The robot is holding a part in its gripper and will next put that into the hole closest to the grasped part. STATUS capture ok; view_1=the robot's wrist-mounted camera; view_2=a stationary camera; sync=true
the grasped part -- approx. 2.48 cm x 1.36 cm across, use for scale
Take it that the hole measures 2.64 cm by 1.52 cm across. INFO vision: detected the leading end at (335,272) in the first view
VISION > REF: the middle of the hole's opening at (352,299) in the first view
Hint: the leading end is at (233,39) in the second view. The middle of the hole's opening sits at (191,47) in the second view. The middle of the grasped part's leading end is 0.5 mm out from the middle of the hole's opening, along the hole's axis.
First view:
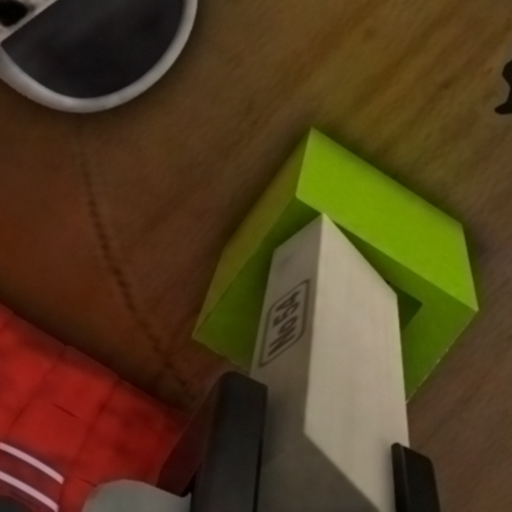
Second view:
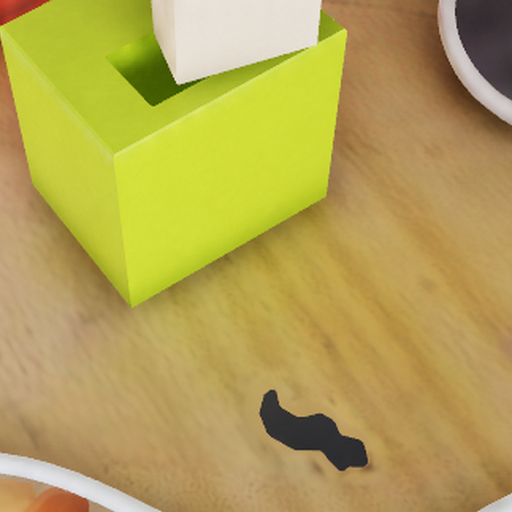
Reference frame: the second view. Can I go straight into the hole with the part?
Not yet. Turn the part 16.5° counterclockwise, as seen from its tail end. Shift the part 7.2 mm left and 1.1 mm to the near side. Then push it straight in.

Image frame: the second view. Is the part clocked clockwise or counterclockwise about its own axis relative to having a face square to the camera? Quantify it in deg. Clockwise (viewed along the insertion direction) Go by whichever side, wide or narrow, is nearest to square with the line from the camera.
Counterclockwise, 19.7°
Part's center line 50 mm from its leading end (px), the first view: (329,414)
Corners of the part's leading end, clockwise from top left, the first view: (272,250), (323,211), (397,294), (347,332)
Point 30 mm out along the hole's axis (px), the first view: (347,378)
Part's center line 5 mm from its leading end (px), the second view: (234,17)
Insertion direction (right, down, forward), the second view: [0.16, 0.56, 0.81]
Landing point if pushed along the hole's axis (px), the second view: (233,41)
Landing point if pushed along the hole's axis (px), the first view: (336,271)
